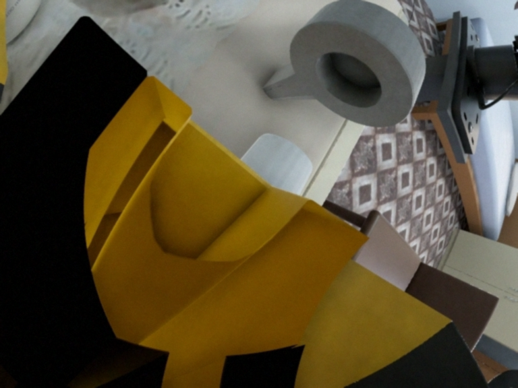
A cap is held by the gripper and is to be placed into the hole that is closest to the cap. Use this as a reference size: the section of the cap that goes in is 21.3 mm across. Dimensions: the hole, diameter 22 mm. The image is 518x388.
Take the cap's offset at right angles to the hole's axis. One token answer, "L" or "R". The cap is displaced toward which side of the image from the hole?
L
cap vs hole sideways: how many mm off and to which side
3.2 mm, left
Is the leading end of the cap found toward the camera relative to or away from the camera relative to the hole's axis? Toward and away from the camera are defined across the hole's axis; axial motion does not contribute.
away
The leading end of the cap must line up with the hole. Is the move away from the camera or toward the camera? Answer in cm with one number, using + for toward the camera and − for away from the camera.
+1.56
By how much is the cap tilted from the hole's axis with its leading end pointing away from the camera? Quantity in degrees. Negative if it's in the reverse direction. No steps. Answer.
+5
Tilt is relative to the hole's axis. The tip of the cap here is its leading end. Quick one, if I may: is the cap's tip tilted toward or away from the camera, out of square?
Away
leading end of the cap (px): [286, 152]
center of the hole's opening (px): [347, 81]
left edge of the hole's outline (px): [316, 61]
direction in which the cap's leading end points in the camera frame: [0.55, -0.82, 0.16]
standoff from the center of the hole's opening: 2.54 cm
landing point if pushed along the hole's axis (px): [324, 98]
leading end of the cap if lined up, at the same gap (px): [305, 145]
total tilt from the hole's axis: 5 degrees
